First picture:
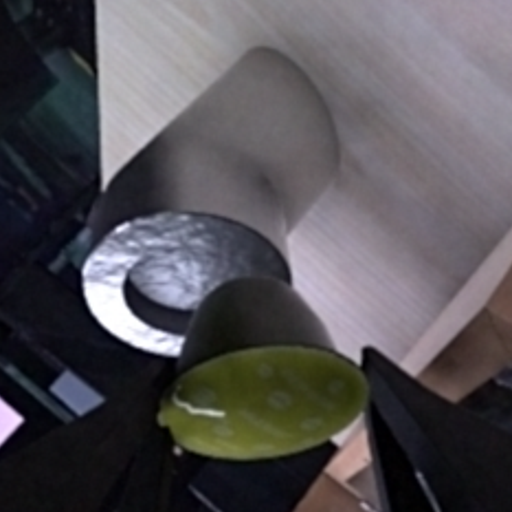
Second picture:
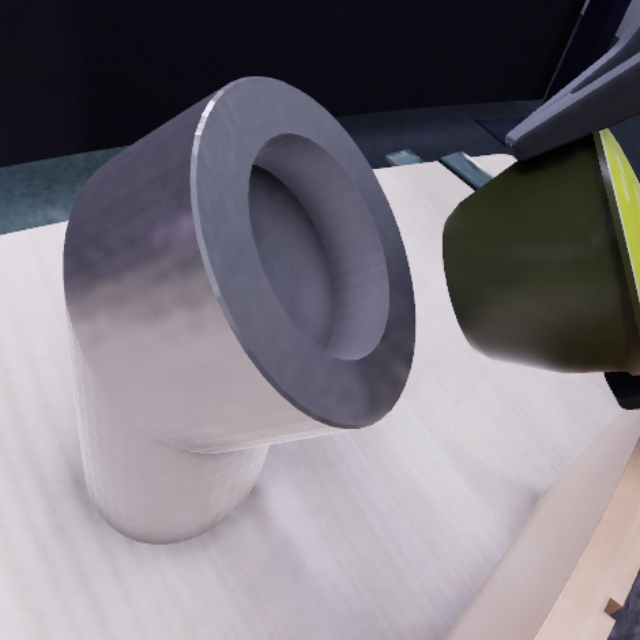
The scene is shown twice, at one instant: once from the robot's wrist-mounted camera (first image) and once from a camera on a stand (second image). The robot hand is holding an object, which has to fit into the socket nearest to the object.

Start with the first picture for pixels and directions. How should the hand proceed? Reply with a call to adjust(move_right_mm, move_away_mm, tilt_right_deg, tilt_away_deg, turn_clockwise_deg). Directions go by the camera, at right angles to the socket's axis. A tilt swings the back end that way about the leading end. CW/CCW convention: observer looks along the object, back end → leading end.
adjust(-18.8, 14.3, -4, 0, 0)
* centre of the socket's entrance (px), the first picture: [188, 296]
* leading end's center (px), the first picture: [248, 307]
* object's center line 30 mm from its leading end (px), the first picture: [261, 394]
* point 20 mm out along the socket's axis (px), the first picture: [187, 343]
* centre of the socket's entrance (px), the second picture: [328, 243]
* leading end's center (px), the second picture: [466, 284]
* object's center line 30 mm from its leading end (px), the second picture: [610, 251]
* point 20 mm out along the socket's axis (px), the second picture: [420, 208]
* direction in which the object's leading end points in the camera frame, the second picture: [-0.83, 0.20, 0.51]
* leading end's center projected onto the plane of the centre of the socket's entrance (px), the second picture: [391, 307]
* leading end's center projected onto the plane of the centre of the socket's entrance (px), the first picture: [245, 265]
